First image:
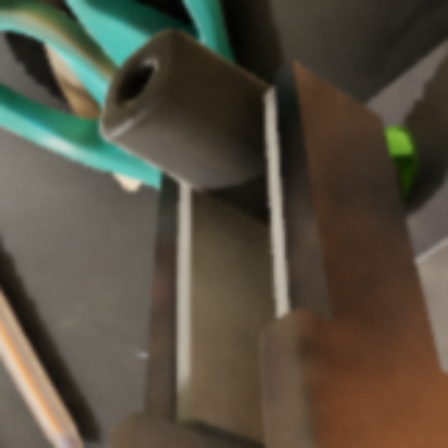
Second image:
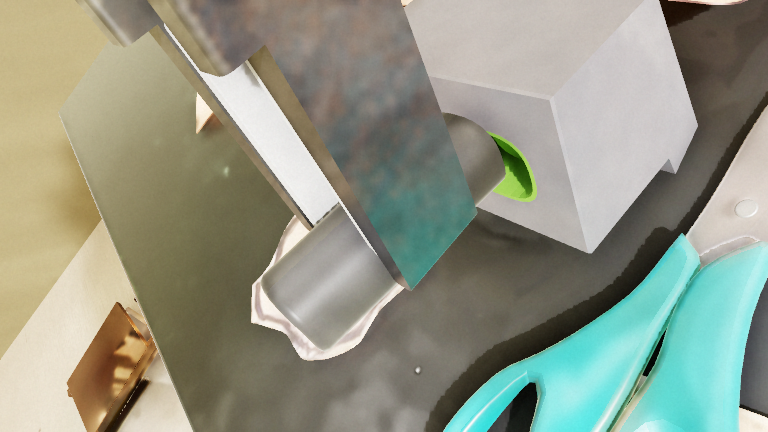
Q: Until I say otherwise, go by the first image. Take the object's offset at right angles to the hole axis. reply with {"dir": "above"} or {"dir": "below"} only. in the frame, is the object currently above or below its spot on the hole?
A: {"dir": "below"}
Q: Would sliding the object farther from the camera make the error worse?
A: No
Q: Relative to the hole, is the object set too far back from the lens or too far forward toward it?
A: Too far forward toward the lens, 7.2 mm.
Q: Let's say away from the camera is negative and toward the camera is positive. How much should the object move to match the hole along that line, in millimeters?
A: -7.2 mm
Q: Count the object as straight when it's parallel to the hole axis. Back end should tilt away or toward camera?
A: away
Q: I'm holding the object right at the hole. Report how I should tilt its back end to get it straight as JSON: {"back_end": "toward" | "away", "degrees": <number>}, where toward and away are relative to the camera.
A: {"back_end": "away", "degrees": 2}
